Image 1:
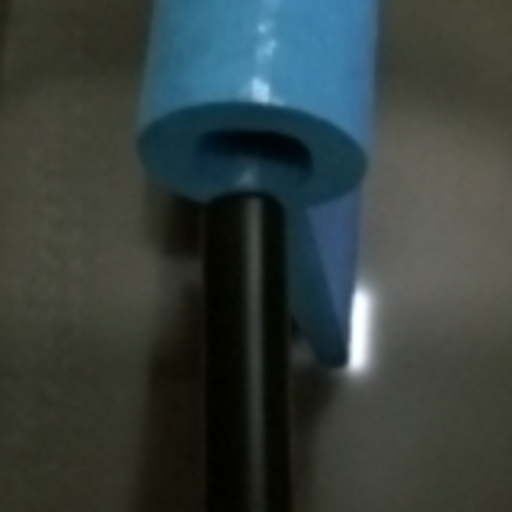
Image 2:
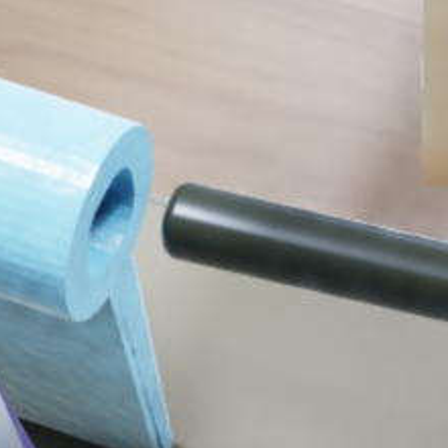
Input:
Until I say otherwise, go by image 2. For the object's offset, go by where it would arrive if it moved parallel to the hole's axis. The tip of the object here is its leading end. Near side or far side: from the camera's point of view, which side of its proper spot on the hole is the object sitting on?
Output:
Near side

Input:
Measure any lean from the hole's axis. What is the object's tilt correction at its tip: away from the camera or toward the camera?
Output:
The tip needs 3° away from the camera.

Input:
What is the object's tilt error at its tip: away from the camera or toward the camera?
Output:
The tip is off by 3° toward the camera.

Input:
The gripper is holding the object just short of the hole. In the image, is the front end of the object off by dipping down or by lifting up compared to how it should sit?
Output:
down

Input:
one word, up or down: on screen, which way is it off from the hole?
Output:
up

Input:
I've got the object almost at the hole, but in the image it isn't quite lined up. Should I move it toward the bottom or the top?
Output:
bottom
